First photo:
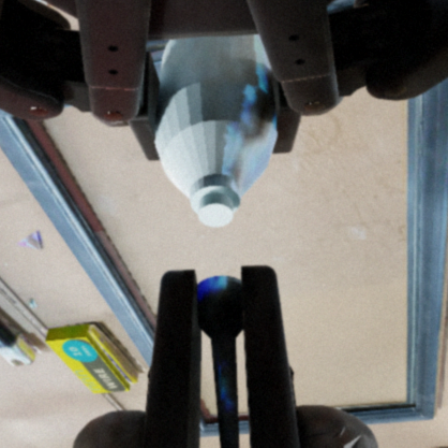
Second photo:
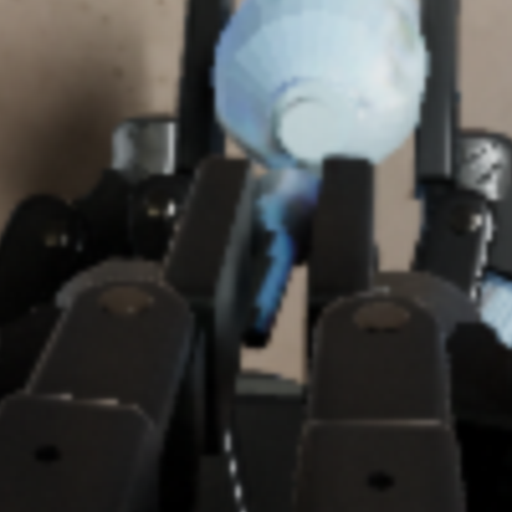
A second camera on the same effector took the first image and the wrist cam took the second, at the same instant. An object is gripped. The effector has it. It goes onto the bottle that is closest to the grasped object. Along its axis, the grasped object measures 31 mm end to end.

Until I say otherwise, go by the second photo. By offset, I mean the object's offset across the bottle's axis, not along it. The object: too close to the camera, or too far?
Too far
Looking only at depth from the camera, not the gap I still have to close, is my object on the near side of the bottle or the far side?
It's on the far side.
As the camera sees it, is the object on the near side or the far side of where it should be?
the far side
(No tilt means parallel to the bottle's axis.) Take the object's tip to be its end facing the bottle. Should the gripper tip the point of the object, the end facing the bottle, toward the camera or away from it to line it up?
Away from it
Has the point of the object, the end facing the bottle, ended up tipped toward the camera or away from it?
Toward the camera
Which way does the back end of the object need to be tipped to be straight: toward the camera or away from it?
The back end needs to be tipped toward the camera.
